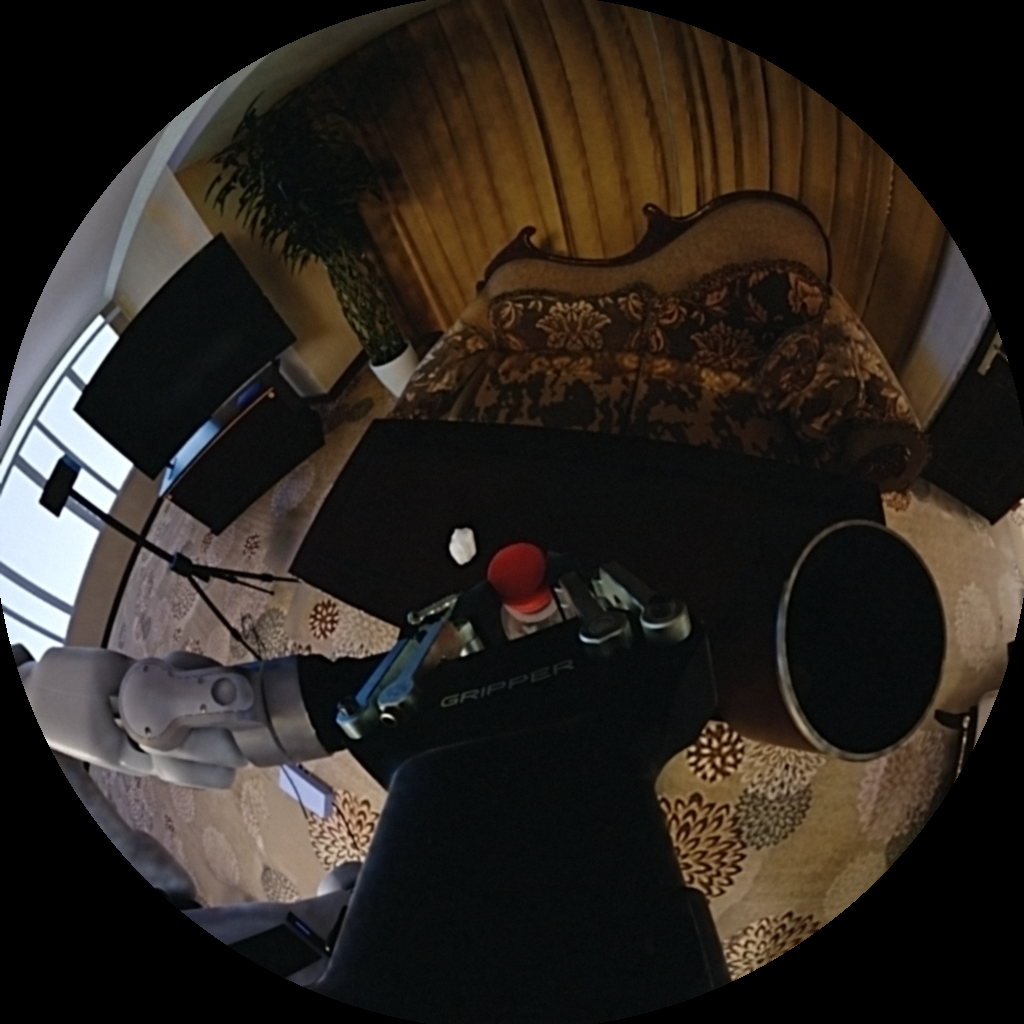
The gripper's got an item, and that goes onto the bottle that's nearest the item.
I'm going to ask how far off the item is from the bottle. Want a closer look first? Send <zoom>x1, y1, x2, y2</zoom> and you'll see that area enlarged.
<zoom>460, 510, 590, 640</zoom>
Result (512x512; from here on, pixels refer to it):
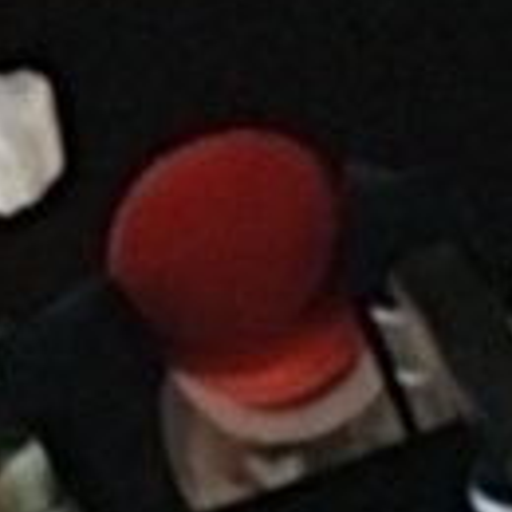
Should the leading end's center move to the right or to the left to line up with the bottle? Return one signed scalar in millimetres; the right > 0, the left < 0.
-0.3
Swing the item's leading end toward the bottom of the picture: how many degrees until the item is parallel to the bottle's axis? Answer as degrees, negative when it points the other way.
-2.9
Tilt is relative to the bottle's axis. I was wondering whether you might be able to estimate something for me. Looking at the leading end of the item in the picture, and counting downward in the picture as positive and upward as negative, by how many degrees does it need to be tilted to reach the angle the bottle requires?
-2.9°
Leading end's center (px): [261, 289]
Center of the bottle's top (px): [281, 323]
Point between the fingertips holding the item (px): [246, 229]
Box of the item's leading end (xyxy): [149, 183, 378, 402]
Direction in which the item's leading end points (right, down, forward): [0.29, 0.53, 0.80]
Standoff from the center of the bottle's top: 13.3 mm
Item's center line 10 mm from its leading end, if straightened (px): [243, 264]
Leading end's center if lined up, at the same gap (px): [259, 293]
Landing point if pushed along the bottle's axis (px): [283, 320]
